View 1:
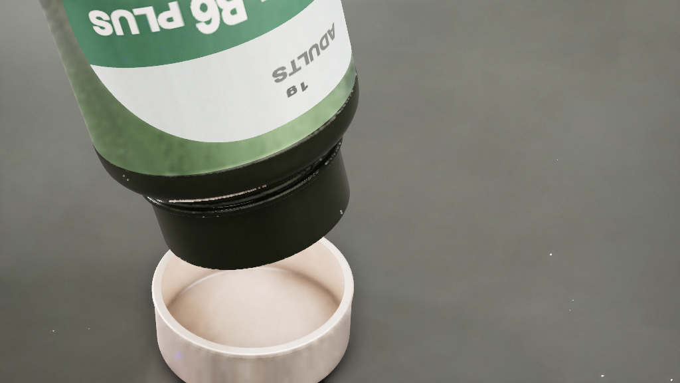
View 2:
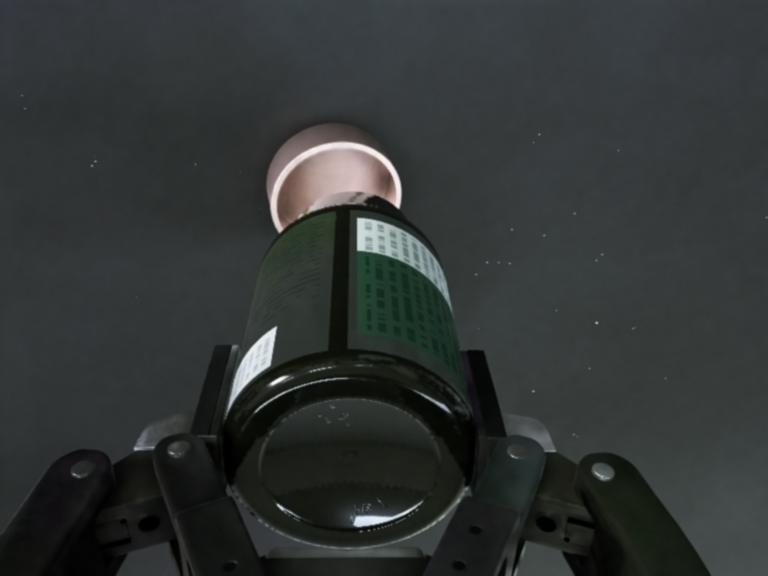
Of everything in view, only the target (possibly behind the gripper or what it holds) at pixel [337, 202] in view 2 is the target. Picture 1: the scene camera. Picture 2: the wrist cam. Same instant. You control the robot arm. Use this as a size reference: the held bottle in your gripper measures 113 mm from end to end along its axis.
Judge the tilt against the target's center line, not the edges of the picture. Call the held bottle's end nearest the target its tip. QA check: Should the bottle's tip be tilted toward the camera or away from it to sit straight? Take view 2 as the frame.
The tip should be tilted 10° toward the camera.
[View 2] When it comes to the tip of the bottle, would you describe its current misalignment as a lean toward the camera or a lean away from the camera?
Away
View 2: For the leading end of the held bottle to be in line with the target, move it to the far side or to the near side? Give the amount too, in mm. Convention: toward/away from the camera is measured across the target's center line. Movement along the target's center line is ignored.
near side, 4 mm
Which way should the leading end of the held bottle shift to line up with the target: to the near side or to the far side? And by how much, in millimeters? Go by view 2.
near side, 4 mm
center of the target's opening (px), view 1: (253, 282)
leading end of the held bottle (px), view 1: (256, 209)
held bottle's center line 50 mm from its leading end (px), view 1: (203, 33)
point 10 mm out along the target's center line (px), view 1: (253, 253)
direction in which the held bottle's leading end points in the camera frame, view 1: [0.20, 0.80, 0.56]
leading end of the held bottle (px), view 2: (352, 249)
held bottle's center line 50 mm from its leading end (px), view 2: (351, 324)
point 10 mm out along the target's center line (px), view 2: (342, 216)
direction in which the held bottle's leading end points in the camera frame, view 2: [-0.03, -0.52, 0.85]
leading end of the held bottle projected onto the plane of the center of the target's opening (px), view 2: (338, 210)
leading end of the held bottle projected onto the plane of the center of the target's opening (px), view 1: (257, 291)
